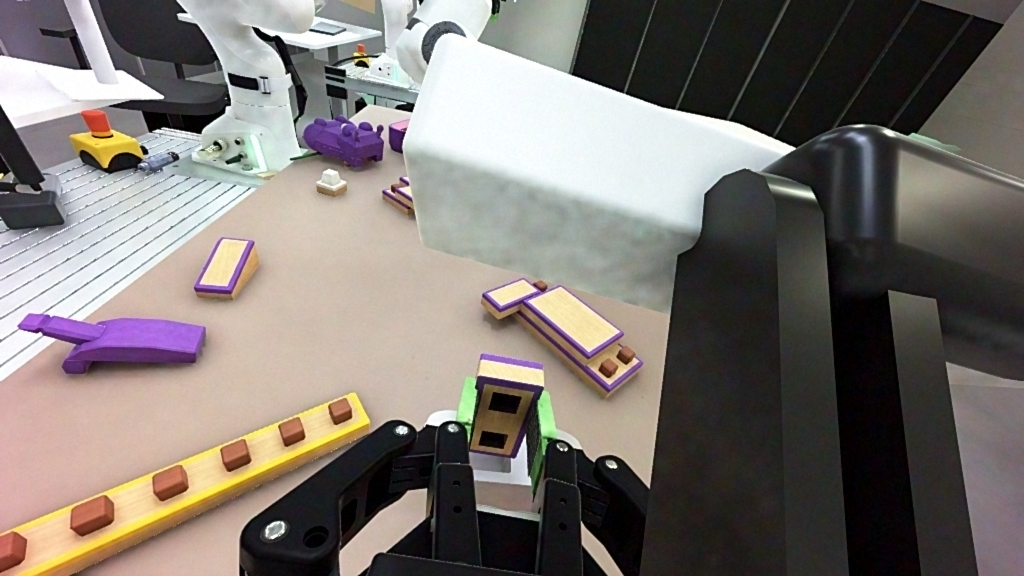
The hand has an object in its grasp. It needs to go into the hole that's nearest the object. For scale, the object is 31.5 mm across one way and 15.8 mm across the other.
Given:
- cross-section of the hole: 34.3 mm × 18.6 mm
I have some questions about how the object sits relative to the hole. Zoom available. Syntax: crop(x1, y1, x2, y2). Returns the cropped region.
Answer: crop(360, 290, 590, 520)
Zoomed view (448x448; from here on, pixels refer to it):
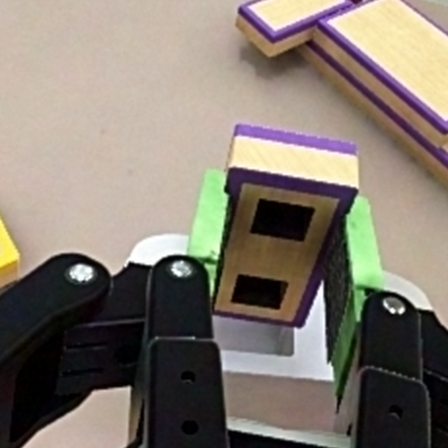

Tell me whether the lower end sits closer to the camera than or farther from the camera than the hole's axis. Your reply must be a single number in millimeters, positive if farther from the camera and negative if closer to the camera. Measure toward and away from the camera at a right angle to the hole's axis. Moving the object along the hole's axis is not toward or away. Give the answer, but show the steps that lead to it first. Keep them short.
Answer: Lower end at (252, 297), hole at (242, 323)
Gap along the axis ≈ 27.2 mm
Pushed straight in, it lands at (238, 344)
Its miss has a component of 21.1 px closer to the camera
Scale that way ≈ 3.01 px/mm
Offset = 21.1 / 3.01 = 7.0 mm
Answer: -7.0

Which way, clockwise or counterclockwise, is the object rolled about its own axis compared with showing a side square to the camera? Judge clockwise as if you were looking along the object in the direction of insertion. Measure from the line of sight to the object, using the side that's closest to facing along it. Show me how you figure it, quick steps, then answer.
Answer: Across its lower end, its midline runs from (199, 289) to (304, 305)
Square to the camera, that would run from (201, 280) to (303, 314)
So it's rolled about 11° counterclockwise
Answer: Counterclockwise

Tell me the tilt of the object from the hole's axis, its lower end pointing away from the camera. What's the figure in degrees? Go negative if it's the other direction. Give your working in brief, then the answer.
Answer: Lower end at (252, 297)
50 mm back along its center line: (285, 189)
If it were straight, that would be at (283, 190)
The difference has a component of 1.6 px farther from the camera
At about 3.14 px/mm, that's 1.6 / 3.14 = 0.5 mm
Its top leans asin(0.5 / 50) = 1° that way, so its lower end points closer to the camera
Answer: -1

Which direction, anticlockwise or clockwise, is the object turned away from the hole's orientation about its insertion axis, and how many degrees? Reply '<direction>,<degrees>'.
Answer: clockwise,3
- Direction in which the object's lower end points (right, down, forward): [-0.21, 0.79, 0.58]
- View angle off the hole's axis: 30°
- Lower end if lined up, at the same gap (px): (256, 276)
